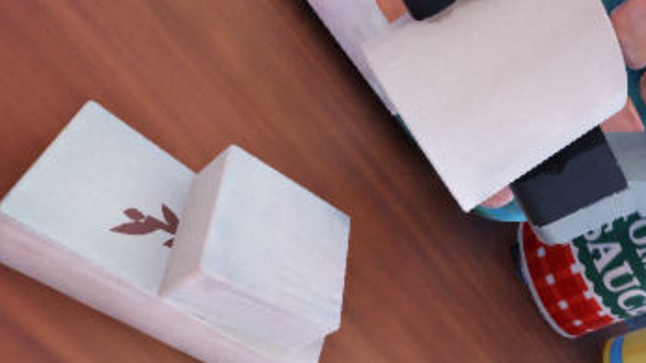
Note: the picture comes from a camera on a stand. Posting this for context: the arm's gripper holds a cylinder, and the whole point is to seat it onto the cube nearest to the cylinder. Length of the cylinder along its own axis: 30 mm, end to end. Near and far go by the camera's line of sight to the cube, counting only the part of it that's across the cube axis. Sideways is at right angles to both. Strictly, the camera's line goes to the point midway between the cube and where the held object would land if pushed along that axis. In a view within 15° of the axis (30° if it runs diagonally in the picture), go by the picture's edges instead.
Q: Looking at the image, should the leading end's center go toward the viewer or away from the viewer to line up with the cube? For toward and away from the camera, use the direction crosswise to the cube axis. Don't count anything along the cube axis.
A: away

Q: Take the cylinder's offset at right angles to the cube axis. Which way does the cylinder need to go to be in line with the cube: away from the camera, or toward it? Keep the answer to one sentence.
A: It needs to go away from the camera.

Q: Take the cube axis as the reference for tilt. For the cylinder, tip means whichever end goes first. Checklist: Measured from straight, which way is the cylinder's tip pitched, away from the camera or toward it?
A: The tip is pitched 28° toward the camera.

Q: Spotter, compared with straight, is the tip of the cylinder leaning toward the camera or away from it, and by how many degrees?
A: Toward the camera, 28°

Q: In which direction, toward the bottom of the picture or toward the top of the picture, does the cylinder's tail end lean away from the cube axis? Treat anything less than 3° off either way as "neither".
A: neither

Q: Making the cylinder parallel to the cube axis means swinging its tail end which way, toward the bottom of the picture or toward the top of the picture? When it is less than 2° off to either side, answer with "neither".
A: neither
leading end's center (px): x=414, y=134
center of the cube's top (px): x=287, y=238
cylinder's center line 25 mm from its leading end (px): x=548, y=42

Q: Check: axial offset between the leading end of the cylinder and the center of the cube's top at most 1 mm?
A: no
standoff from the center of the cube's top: 38.2 mm
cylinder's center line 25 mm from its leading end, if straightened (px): x=549, y=42
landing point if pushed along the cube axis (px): x=271, y=232
